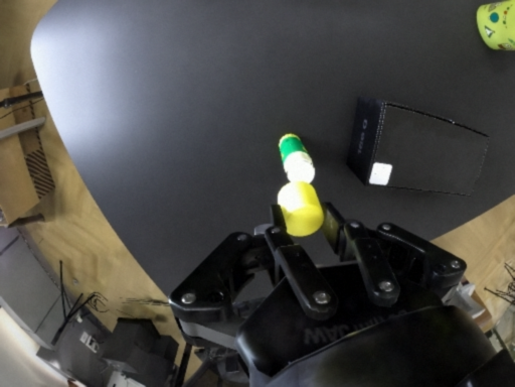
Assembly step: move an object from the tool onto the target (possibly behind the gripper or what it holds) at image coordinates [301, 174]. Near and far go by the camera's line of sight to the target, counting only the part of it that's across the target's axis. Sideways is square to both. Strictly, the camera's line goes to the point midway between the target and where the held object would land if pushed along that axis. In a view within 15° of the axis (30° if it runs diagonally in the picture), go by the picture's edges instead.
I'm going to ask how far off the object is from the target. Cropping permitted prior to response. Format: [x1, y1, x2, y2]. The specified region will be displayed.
[230, 140, 340, 250]
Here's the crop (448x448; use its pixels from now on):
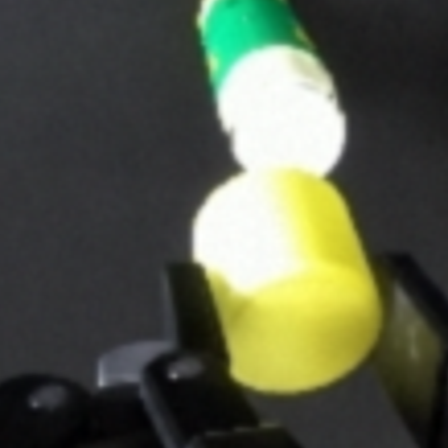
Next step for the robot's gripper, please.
Tilt the object's rear end 10° toward the viewer, pivoting on its leading end. Shift the object 9.8 mm to the right and 2.3 mm toward the viewer. Then guide it straight on.
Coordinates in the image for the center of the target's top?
[291, 139]
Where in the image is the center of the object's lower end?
[271, 233]
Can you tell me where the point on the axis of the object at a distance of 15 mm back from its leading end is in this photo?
[284, 282]
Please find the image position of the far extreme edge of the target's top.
[305, 187]
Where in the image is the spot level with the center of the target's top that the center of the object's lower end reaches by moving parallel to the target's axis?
[253, 161]
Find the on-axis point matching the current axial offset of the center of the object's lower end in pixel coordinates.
[316, 208]
